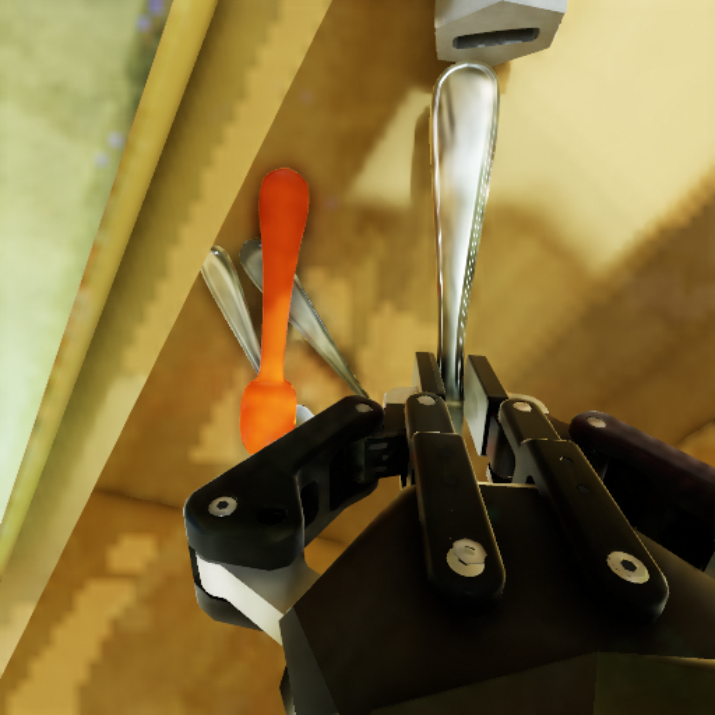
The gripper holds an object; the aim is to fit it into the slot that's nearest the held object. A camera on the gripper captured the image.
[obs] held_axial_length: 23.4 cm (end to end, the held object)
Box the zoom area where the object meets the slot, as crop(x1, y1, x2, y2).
crop(300, 0, 640, 340)
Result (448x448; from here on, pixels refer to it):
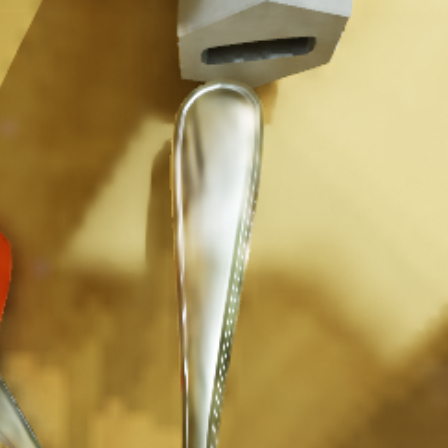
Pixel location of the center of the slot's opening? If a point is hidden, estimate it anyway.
(257, 50)
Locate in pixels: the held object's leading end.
(220, 83)
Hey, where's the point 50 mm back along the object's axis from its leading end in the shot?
(208, 292)
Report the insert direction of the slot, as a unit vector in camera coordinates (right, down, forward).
[-0.01, -0.98, -0.21]
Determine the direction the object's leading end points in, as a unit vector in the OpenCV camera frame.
[0.01, -0.98, -0.22]
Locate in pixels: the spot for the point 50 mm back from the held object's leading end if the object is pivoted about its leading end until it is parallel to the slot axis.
(211, 292)
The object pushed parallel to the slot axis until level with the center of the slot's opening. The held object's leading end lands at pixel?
(221, 69)
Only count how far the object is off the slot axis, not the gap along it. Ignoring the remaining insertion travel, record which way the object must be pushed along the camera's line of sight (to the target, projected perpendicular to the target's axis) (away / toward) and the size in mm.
Toward, 7.0 mm
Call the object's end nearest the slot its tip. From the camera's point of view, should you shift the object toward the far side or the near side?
The near side
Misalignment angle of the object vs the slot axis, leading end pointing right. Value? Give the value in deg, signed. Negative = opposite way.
1
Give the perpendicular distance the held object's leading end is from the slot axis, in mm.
10.8 mm
